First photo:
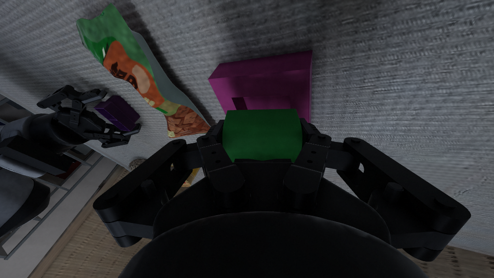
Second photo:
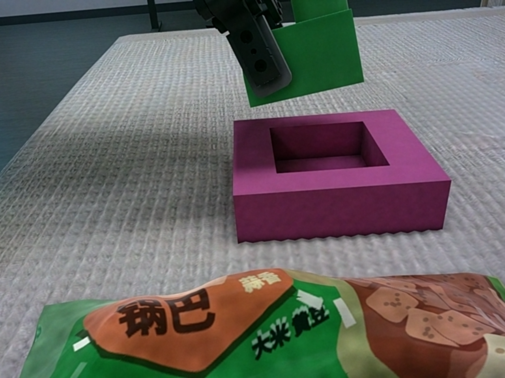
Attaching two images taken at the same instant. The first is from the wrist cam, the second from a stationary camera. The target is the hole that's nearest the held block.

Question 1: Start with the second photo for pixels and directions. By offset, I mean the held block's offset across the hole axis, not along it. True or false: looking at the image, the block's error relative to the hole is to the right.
False
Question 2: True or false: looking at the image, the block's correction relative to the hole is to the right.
True
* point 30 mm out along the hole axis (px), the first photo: [257, 137]
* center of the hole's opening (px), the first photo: [264, 118]
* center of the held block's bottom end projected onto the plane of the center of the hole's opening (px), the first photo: [268, 113]
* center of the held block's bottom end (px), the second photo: [310, 90]
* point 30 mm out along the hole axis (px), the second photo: [324, 99]
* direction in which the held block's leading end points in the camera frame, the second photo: [0.23, 0.94, 0.24]
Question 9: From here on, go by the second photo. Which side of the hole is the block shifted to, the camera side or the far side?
The far side, 5.3 mm.
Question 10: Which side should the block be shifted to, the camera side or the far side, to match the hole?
The camera side, 5.3 mm.
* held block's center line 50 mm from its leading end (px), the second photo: [292, 4]
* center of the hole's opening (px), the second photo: [324, 144]
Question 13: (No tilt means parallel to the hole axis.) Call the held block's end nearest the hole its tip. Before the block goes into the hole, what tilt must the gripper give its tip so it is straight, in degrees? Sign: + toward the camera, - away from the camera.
-15.6°
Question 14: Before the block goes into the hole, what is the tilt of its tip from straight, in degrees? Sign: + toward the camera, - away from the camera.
+15.6°
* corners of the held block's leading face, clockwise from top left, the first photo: [227, 110], [296, 108], [288, 156], [234, 156]
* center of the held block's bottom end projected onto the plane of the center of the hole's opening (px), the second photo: [310, 141]
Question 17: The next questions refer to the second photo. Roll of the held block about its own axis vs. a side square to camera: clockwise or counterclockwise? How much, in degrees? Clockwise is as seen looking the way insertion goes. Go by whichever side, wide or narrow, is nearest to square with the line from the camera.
clockwise, 5.3°
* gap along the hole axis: 33.8 mm
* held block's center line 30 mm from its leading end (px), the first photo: [261, 157]
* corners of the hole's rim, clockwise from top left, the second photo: [269, 127], [363, 121], [390, 165], [276, 173]
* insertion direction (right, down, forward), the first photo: [0.29, -0.78, 0.55]
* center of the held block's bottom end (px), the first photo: [261, 135]
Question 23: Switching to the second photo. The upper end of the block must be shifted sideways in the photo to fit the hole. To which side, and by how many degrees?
Right, 12.0°
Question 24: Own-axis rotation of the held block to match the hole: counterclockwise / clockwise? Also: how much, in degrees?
counterclockwise, 10.9°
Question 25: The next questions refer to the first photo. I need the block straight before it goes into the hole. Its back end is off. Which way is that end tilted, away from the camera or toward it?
Toward the camera.
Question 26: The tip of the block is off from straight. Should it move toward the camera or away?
toward
